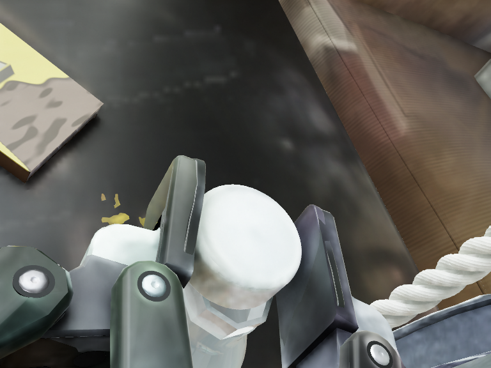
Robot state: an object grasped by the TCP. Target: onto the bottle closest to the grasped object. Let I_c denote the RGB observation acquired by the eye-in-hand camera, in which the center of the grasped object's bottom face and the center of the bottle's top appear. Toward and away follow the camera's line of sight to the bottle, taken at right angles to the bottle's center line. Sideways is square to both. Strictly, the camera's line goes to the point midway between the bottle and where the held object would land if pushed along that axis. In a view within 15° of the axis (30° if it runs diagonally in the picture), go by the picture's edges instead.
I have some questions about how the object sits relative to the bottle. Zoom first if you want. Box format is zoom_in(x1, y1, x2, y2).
zoom_in(70, 118, 320, 368)
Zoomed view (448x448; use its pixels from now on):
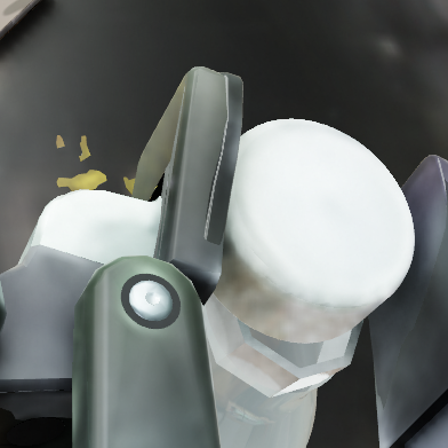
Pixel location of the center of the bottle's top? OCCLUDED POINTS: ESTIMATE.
[297, 295]
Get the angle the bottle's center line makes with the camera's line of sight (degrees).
41°
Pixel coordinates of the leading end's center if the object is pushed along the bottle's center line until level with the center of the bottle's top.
[273, 256]
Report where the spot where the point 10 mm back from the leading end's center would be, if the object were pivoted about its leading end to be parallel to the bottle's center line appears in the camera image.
[326, 214]
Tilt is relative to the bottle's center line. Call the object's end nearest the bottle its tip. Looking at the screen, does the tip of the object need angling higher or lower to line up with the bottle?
Higher
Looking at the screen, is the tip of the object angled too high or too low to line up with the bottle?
Too low
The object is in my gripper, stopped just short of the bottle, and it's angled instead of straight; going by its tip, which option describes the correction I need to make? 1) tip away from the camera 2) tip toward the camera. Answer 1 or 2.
2
